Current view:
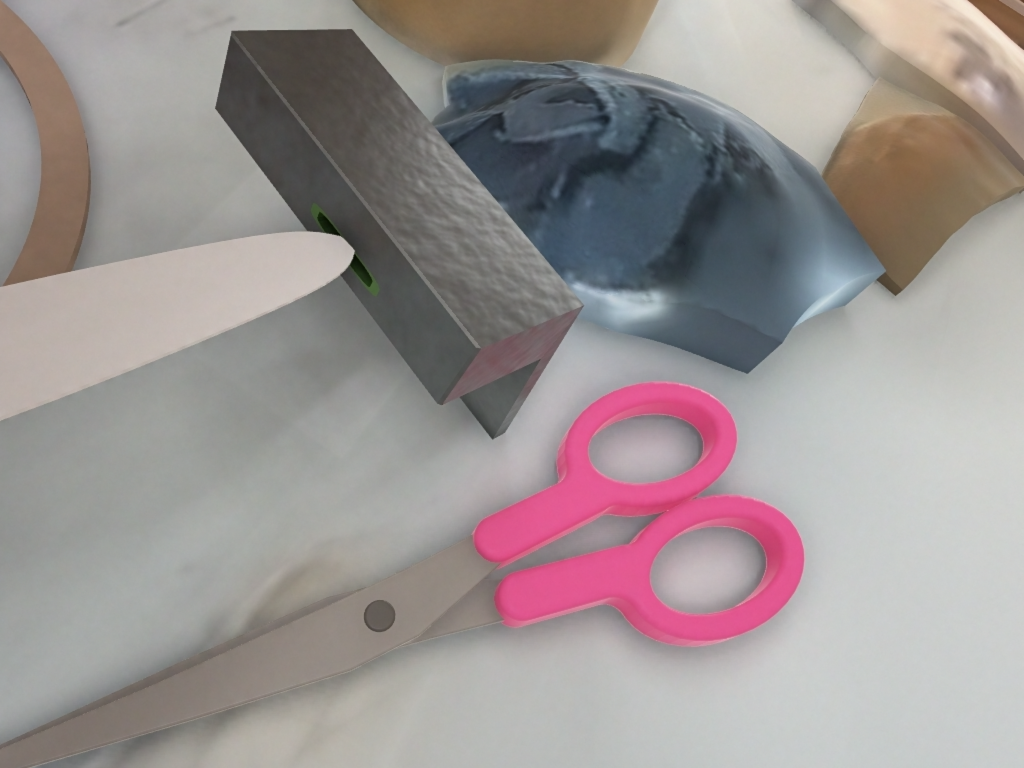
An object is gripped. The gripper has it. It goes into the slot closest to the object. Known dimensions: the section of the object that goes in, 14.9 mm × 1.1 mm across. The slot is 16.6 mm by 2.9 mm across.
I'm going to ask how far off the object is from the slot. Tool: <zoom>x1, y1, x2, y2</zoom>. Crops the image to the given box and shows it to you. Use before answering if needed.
<zoom>0, 0, 510, 510</zoom>
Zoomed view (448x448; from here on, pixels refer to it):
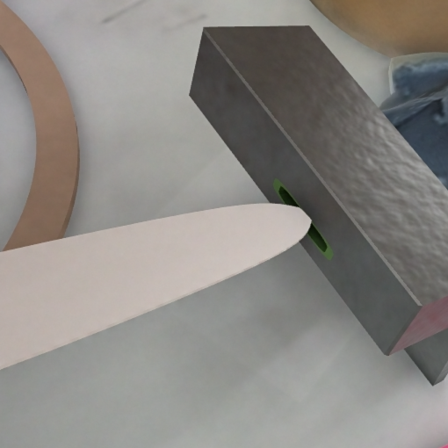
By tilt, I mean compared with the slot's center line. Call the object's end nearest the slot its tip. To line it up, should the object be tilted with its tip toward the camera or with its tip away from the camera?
Tilt it 2° with its tip toward the camera.
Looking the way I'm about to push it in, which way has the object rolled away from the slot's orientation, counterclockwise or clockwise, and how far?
Counterclockwise, 6°.
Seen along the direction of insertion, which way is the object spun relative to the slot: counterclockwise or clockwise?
It's spun counterclockwise.
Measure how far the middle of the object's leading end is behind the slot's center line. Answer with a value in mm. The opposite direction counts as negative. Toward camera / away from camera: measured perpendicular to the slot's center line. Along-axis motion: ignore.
-4
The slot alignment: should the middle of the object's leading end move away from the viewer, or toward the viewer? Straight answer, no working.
away
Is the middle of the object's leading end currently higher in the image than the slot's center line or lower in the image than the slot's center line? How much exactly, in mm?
higher, 1 mm
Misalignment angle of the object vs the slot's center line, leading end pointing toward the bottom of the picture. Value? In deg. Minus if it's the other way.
-2
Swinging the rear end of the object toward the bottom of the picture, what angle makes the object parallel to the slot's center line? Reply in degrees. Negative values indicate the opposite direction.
-2
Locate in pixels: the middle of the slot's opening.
[302, 218]
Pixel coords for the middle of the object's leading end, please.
[304, 215]
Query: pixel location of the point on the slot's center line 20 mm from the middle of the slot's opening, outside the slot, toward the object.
[210, 241]
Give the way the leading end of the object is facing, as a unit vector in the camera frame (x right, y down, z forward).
[0.63, -0.36, 0.69]
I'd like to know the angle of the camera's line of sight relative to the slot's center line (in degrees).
56°
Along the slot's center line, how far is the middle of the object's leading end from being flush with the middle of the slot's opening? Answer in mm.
2 mm
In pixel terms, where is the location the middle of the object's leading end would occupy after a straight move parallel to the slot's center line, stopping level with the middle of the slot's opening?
[312, 213]
